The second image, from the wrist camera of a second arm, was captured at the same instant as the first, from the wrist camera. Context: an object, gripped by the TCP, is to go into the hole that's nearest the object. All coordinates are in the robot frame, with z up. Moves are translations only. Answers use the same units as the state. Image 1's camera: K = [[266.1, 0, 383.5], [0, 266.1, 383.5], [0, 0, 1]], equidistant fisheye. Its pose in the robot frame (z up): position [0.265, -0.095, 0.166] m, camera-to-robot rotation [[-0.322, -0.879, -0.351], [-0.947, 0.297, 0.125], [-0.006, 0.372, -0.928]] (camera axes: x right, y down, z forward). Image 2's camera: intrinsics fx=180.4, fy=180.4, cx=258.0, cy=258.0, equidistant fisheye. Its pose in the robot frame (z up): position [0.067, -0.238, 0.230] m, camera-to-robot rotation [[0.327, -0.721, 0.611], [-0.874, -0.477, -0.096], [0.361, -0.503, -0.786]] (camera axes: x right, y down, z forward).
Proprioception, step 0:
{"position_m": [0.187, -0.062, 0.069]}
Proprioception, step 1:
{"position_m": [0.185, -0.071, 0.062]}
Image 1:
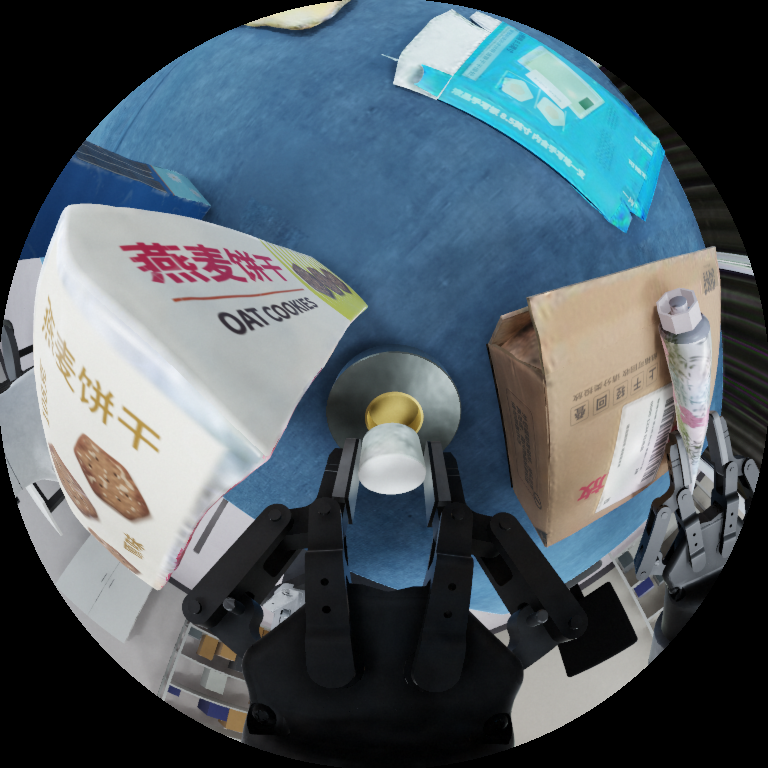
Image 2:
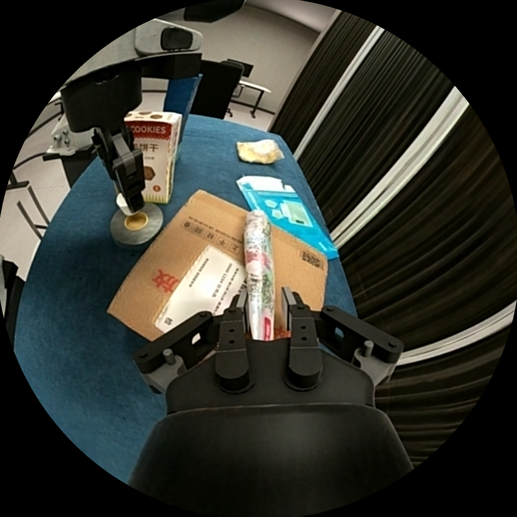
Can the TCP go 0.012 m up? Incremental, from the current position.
[0.000, 0.000, 0.012]
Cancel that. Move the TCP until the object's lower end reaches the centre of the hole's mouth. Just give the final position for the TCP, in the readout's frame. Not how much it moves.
[0.184, -0.073, 0.035]
